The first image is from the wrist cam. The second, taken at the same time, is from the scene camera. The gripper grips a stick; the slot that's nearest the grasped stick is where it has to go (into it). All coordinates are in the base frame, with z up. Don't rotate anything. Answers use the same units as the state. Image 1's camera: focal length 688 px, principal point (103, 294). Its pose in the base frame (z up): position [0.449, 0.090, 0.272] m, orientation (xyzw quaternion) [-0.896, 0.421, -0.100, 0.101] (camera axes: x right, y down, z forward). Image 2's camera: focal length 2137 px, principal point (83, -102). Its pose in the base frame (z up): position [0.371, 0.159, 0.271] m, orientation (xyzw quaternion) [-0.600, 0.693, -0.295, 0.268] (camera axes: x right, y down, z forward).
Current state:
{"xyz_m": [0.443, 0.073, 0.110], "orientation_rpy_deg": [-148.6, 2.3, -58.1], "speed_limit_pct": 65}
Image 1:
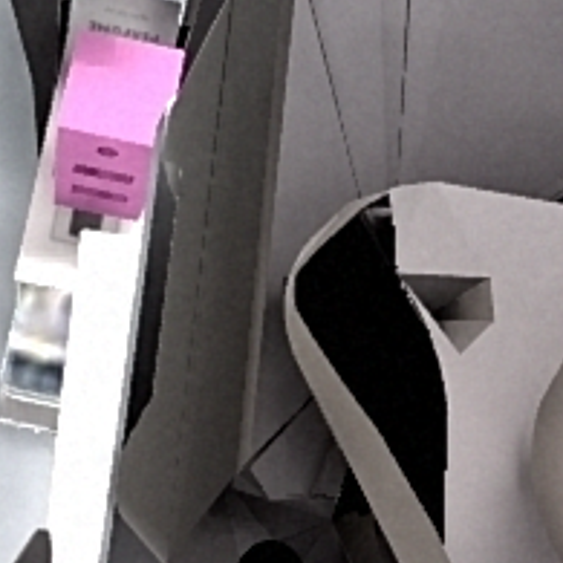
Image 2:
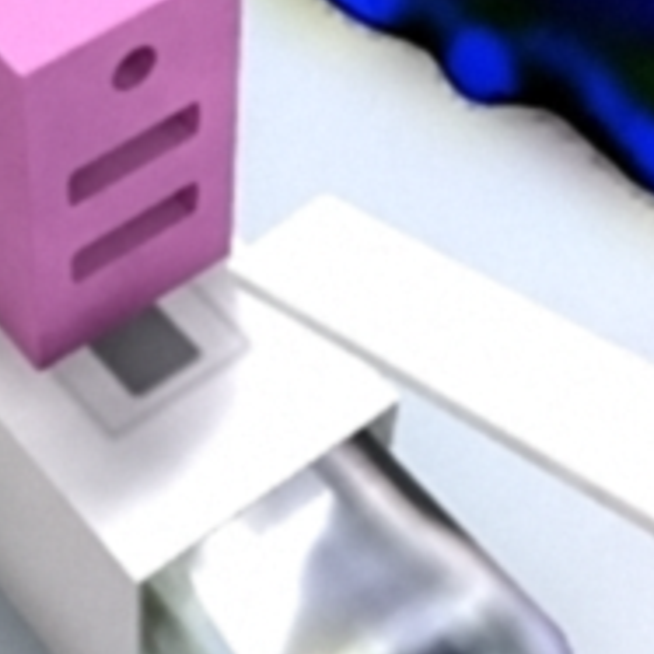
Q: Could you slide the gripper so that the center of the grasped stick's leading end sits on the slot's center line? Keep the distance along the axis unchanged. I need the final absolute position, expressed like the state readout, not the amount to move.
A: [0.441, 0.077, 0.109]
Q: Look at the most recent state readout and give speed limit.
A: 65%
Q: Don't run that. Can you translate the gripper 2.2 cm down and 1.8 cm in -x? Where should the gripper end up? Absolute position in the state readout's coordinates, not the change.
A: [0.425, 0.073, 0.088]
